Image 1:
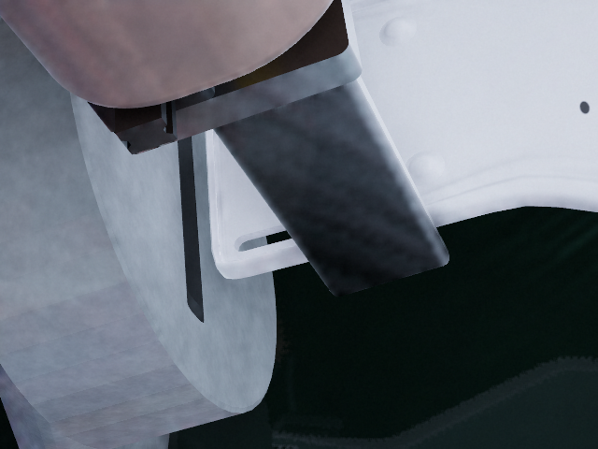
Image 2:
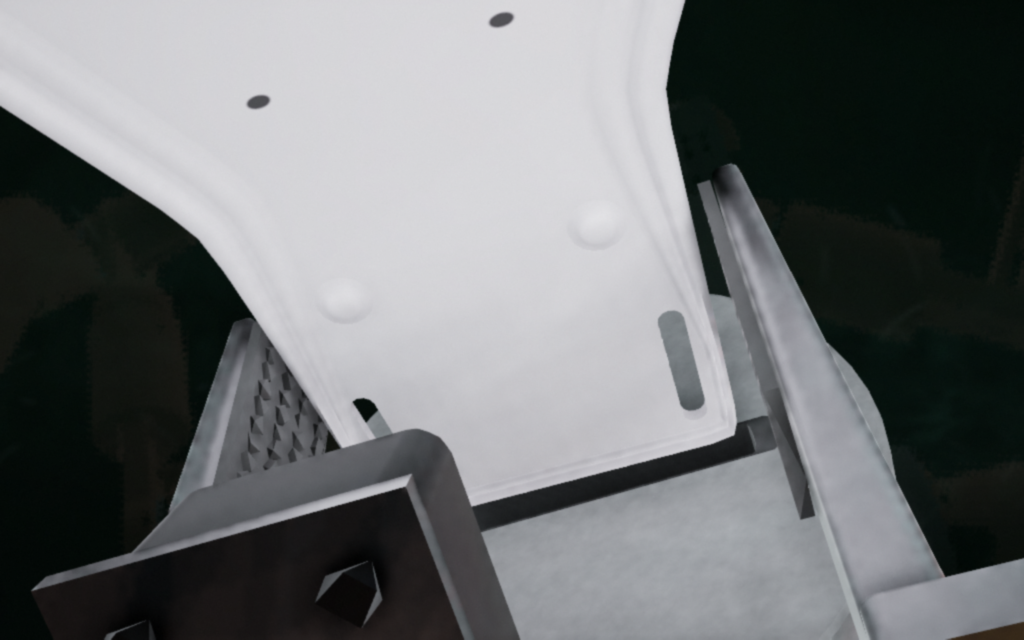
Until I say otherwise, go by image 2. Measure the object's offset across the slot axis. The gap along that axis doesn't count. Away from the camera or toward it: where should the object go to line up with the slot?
Away from it
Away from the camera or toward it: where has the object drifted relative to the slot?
Toward it
